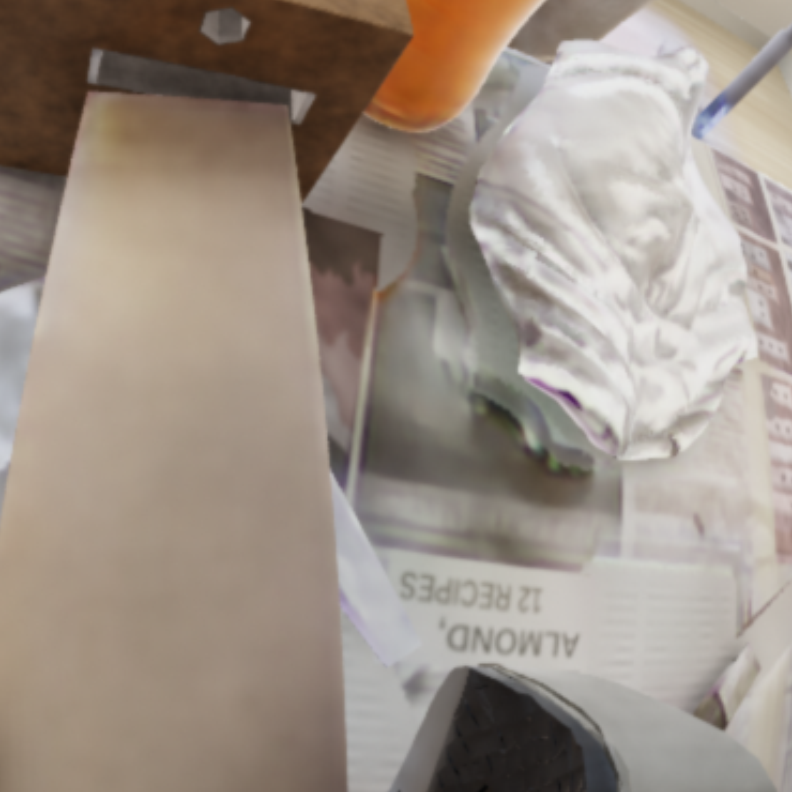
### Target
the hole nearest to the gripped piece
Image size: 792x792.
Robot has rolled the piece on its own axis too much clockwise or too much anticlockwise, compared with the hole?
anticlockwise
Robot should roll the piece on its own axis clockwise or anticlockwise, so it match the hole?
clockwise
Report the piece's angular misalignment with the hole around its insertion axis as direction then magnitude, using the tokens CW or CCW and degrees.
CCW 9
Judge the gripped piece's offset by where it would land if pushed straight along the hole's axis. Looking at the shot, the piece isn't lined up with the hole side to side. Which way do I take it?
Right
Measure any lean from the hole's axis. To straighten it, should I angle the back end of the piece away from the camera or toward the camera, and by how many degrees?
Away from the camera, 13 degrees
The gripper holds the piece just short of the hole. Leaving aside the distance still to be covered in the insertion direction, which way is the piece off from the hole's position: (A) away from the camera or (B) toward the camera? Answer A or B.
B
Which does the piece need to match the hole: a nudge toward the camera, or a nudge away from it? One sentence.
It needs a nudge away from the camera.
